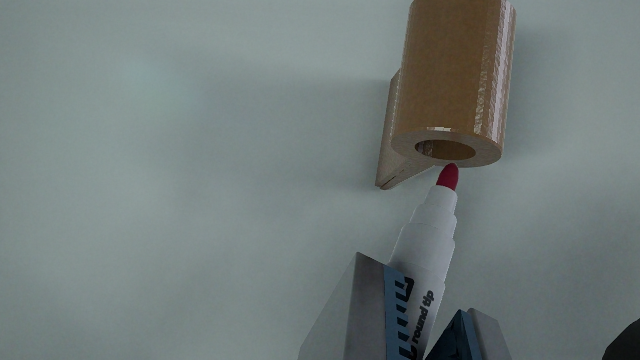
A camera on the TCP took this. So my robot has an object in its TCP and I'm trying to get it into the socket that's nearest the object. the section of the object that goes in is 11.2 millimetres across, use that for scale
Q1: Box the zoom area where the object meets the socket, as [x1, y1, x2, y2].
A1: [320, 60, 620, 360]
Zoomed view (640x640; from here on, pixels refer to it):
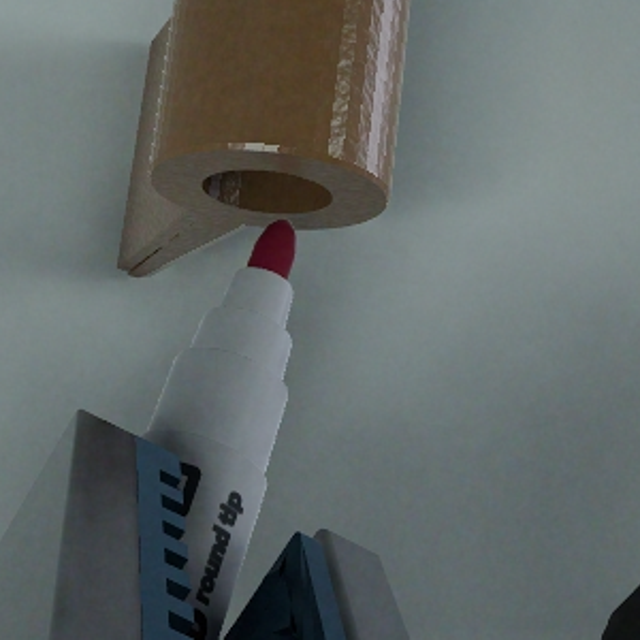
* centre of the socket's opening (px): (266, 192)
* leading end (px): (284, 221)
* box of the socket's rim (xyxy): [201, 169, 332, 213]
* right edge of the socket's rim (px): (332, 199)
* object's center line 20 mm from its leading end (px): (224, 397)
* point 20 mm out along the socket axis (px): (241, 388)
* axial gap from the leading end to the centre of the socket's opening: 3 mm
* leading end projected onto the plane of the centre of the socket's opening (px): (287, 195)
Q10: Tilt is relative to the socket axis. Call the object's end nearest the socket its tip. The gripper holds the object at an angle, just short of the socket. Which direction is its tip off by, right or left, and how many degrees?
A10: Right, 10 degrees
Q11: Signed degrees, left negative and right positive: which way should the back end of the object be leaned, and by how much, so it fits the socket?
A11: +10°
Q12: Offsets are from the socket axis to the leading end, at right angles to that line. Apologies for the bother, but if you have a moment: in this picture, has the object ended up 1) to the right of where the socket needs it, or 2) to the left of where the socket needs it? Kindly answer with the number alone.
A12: 1
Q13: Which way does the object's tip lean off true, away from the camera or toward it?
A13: Away
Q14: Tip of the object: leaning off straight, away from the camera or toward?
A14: Away
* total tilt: 17 deg
